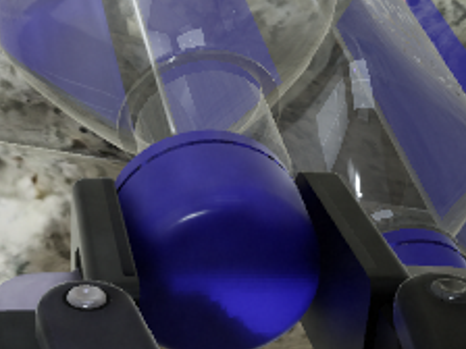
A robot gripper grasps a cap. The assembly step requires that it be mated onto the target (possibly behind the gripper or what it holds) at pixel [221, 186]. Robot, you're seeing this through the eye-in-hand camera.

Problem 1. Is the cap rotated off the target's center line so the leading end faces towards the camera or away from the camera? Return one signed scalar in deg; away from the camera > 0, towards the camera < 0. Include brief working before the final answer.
Leading end at [199, 213]
20 mm back along its center line: [222, 287]
If it were straight, that would be at [227, 307]
The difference has a component of 18.0 px towards the camera
At about 4.46 px/mm, that's 18.0 / 4.46 = 4.0 mm
Its back end leans asin(4.0 / 20) = 12° that way, so its leading end points away from the camera
Final answer: 12
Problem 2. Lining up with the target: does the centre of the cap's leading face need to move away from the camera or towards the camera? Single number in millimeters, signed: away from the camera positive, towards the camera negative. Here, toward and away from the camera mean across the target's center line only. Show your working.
Leading end at [199, 213], target at [221, 186]
Gap along the axis ≈ 17.0 mm
Pushed straight on, it lands at [179, 146]
Its miss has a component of 50.4 px towards the camera
Scale that way ≈ 4.13 px/mm
Offset = 50.4 / 4.13 = 12.2 mm
Final answer: 12.2
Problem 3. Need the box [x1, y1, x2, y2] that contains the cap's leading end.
[104, 129, 295, 290]
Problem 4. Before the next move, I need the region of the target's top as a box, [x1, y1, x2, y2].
[149, 130, 292, 236]
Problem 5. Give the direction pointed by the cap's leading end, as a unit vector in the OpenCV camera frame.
[-0.01, -0.50, 0.87]
